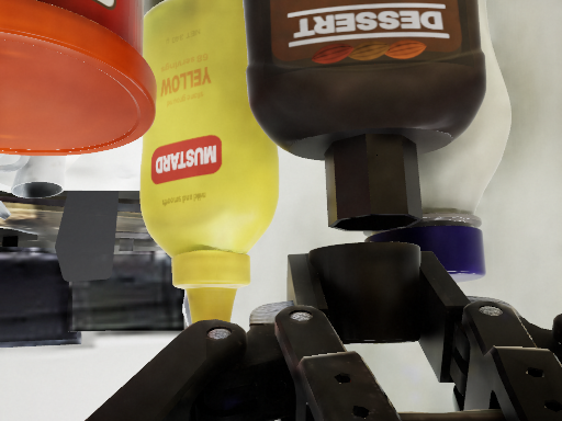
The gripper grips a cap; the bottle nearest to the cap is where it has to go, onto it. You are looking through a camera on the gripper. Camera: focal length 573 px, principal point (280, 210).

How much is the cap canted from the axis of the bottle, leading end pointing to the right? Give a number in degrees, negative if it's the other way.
0
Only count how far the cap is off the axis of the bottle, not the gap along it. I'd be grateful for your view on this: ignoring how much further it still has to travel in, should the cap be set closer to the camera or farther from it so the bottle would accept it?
closer
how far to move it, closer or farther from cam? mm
closer, 5.1 mm
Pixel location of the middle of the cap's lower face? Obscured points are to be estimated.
(363, 249)
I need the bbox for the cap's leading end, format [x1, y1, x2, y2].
[308, 241, 420, 257]
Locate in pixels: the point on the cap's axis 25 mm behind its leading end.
(368, 338)
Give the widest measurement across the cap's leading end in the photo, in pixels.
111 px
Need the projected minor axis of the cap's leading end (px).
15 px
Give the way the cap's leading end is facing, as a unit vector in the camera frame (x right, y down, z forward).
[-0.03, -0.98, 0.21]
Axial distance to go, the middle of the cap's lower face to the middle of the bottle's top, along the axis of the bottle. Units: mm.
6.6 mm
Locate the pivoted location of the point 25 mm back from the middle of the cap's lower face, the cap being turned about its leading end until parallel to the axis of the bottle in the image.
(369, 338)
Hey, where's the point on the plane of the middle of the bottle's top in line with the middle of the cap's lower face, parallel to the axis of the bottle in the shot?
(362, 227)
